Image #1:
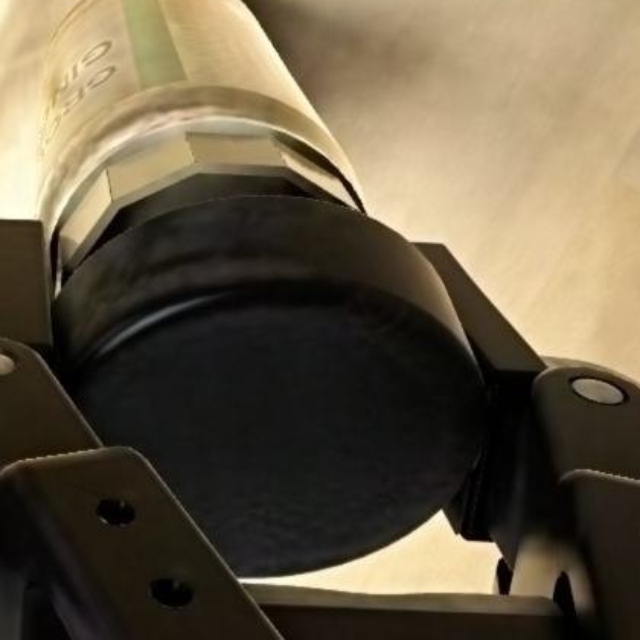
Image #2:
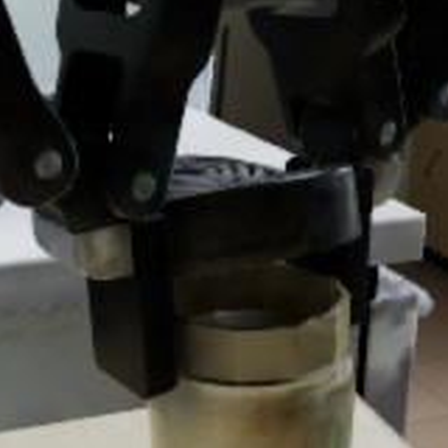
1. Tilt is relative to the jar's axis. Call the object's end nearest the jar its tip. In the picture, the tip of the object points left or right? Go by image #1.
right
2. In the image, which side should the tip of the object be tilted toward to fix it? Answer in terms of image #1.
Left
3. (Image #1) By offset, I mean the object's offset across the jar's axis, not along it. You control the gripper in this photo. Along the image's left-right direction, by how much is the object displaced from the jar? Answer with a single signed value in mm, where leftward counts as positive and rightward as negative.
-1.1 mm
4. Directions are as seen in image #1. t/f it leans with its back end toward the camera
false
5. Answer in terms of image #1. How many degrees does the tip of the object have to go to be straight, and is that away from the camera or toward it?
14°, away from the camera
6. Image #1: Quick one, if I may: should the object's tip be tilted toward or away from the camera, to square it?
Away
